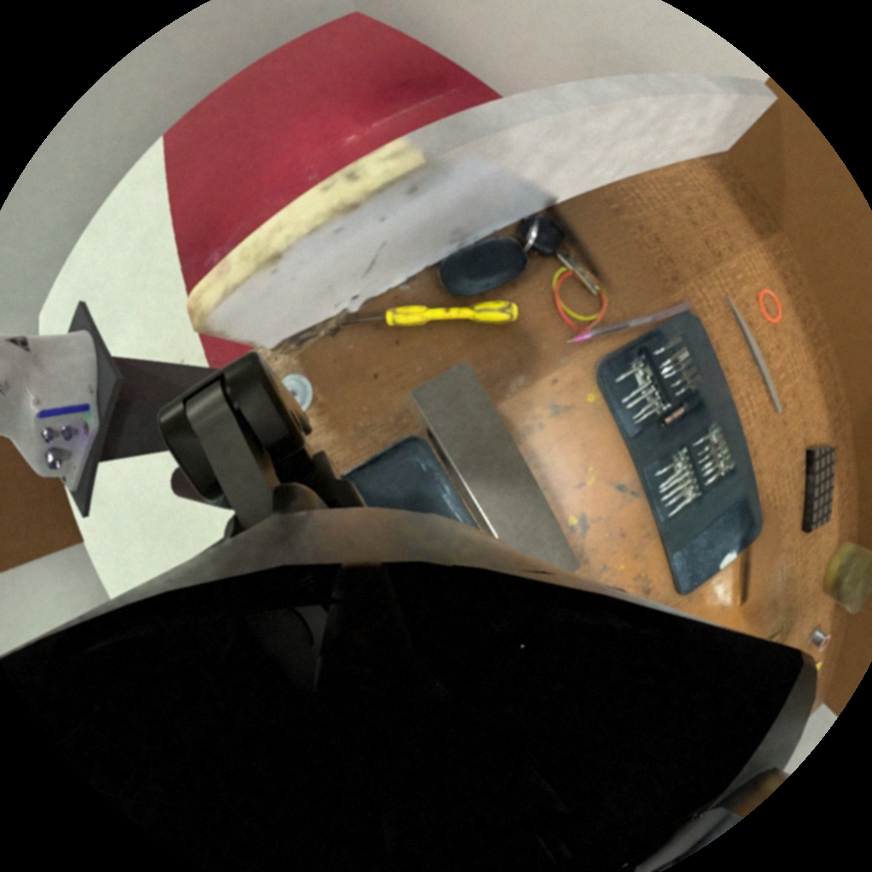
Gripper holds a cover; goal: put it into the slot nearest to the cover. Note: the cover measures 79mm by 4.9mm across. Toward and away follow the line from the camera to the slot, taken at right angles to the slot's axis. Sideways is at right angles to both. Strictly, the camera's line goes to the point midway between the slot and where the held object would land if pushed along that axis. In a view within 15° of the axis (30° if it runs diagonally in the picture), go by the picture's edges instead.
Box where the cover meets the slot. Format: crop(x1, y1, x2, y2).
crop(330, 360, 570, 600)
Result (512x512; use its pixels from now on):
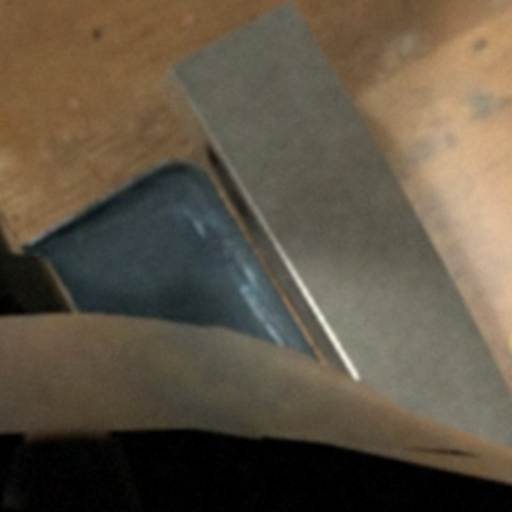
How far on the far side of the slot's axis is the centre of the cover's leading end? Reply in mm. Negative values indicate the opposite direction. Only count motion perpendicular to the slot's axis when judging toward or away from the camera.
-2.8
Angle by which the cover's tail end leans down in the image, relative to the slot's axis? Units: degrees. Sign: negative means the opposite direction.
0
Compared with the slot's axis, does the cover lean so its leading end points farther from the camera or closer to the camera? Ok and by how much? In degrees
0°
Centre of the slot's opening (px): (295,296)
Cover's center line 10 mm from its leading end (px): (240,312)
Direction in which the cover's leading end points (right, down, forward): [0.83, -0.51, 0.25]
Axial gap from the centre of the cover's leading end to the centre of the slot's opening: 3.6 mm
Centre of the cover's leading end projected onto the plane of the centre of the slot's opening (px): (287,280)
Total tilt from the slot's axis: 0°
